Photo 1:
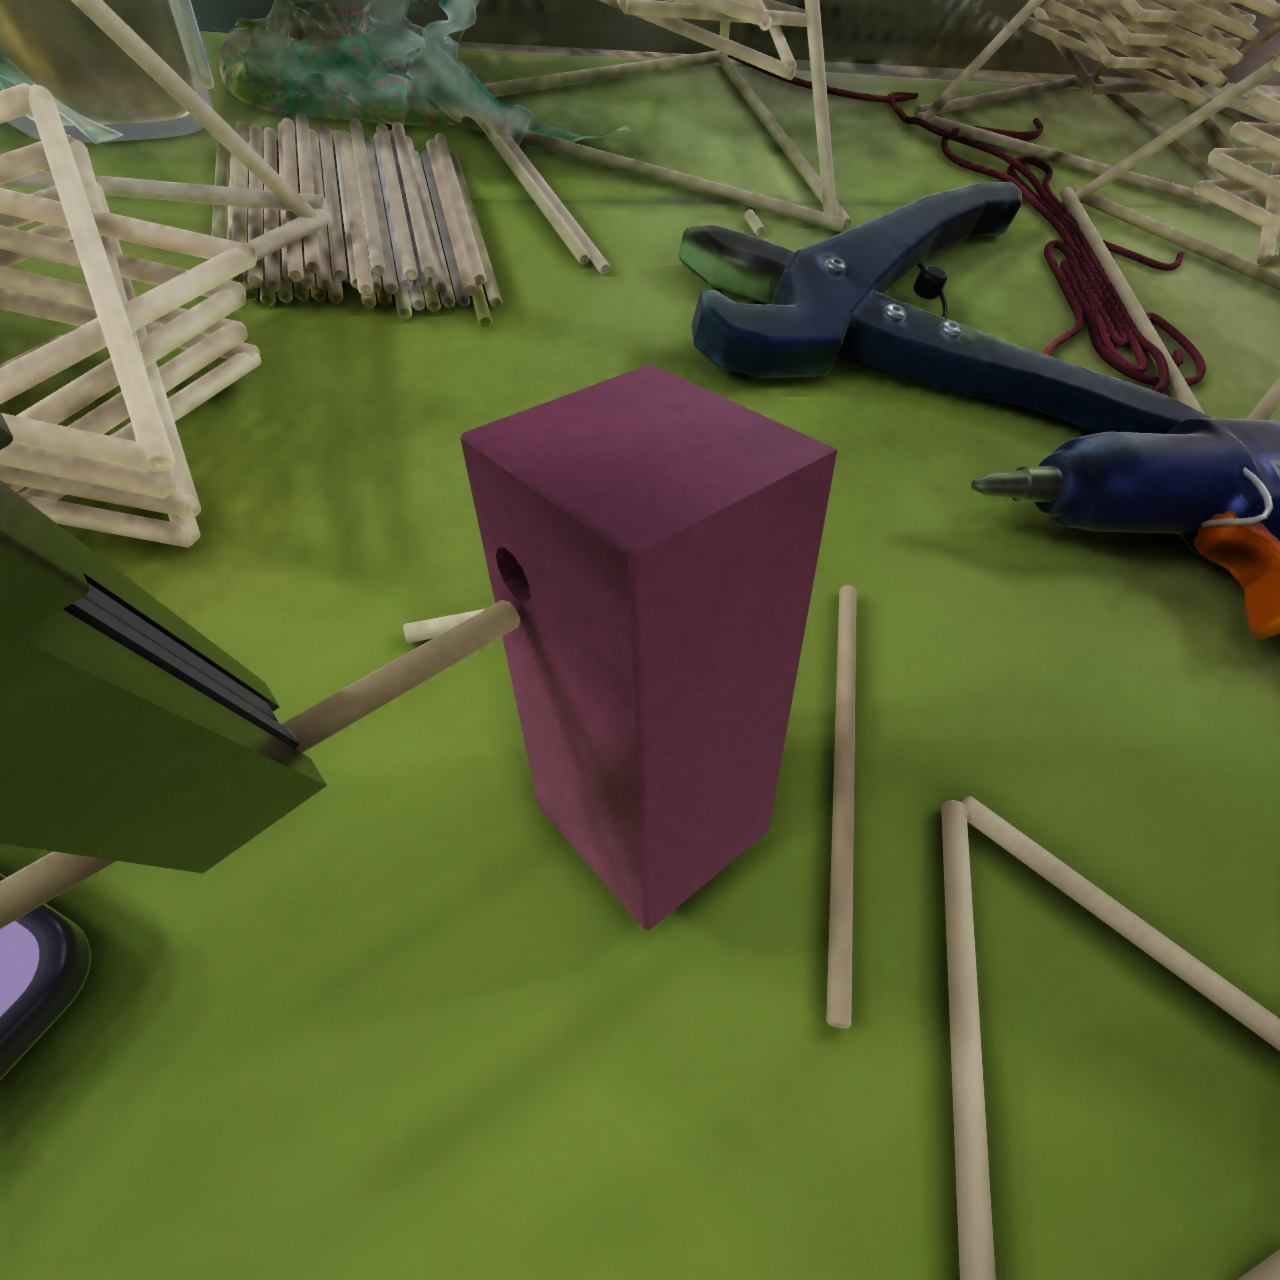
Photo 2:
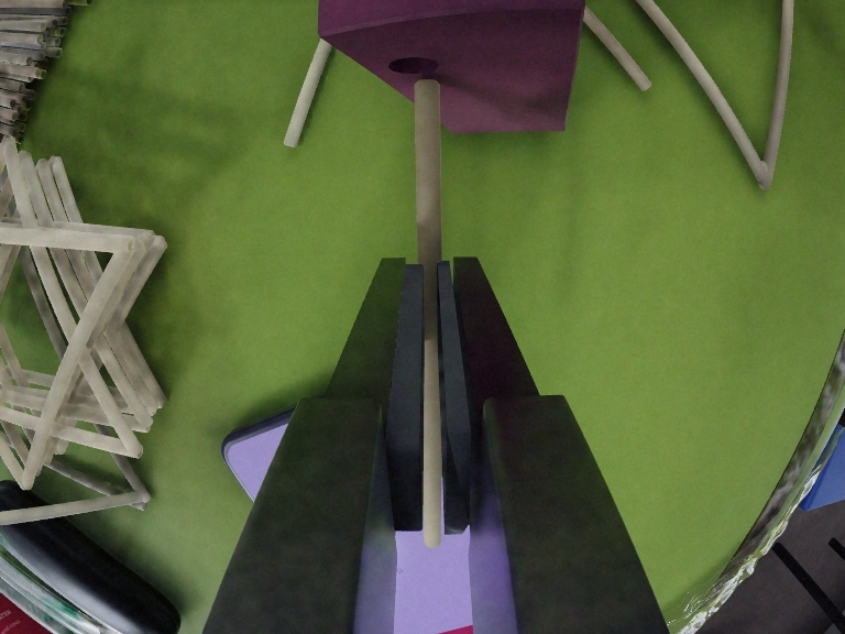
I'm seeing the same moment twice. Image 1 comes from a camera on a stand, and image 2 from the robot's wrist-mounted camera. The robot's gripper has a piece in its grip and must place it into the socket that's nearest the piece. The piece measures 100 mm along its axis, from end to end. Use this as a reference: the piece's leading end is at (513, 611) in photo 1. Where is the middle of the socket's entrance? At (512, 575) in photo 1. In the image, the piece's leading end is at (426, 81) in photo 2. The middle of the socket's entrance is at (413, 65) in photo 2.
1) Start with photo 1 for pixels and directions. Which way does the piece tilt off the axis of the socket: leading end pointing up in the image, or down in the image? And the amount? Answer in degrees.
up, 3°
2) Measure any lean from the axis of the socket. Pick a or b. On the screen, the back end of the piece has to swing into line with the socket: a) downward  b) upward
b
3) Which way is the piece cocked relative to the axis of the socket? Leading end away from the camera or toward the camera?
toward
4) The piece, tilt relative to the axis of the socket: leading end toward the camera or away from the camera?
toward
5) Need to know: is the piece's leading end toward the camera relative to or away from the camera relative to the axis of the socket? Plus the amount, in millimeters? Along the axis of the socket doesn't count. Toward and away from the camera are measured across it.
away, 3 mm
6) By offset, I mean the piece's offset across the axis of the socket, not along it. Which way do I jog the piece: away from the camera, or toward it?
toward
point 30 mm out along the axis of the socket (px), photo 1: (284, 686)
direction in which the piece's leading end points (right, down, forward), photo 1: [0.78, -0.50, 0.38]
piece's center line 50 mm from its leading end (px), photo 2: (431, 362)
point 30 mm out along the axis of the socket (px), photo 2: (417, 253)
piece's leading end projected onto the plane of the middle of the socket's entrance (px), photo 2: (426, 74)
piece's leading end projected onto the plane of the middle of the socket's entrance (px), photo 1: (521, 607)
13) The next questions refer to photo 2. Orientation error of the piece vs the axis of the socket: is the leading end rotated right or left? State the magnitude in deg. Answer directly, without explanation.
0°
